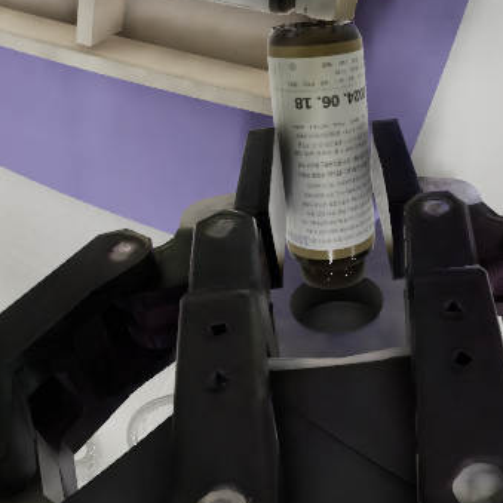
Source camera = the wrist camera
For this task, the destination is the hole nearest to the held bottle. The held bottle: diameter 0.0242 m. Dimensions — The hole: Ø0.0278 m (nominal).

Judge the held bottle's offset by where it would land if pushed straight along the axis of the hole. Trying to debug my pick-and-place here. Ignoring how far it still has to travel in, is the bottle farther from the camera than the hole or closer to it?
Closer

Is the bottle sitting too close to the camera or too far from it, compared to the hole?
Too close

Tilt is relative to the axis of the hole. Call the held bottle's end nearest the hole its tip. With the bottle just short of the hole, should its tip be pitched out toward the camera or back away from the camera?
Back away from the camera

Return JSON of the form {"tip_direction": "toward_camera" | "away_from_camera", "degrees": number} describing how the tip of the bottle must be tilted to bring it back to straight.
{"tip_direction": "away_from_camera", "degrees": 10}

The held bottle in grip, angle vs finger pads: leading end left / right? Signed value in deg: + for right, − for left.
-1

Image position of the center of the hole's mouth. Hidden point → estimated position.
(336, 301)

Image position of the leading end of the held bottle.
(333, 272)

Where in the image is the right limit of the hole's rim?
(383, 296)

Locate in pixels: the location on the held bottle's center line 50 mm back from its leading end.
(319, 101)

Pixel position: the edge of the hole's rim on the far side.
(333, 272)

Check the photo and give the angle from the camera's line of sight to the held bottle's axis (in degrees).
60°

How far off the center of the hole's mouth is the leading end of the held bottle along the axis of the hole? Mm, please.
12.7 mm

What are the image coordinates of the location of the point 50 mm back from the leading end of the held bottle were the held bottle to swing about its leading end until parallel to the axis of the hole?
(320, 111)

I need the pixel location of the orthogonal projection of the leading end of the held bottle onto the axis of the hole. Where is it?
(333, 268)
